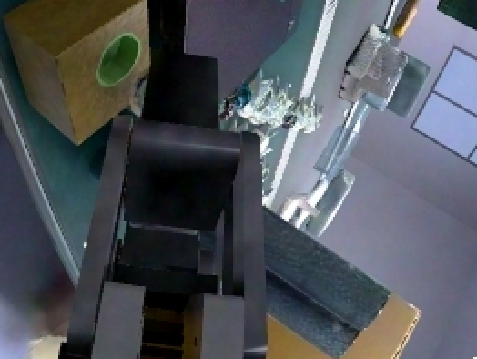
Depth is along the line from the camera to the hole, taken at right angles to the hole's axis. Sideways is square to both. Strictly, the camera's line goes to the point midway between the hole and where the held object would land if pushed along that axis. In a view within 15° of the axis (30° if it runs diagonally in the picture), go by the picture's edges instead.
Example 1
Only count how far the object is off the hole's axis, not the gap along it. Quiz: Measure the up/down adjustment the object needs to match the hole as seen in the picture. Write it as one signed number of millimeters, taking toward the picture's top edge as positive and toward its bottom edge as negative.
+3.6 mm
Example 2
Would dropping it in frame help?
No
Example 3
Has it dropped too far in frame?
Yes
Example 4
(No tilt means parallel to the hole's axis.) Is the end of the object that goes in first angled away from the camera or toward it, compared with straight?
toward
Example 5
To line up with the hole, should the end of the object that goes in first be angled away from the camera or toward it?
away
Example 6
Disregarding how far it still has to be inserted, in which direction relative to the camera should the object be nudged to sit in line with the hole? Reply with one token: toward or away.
toward
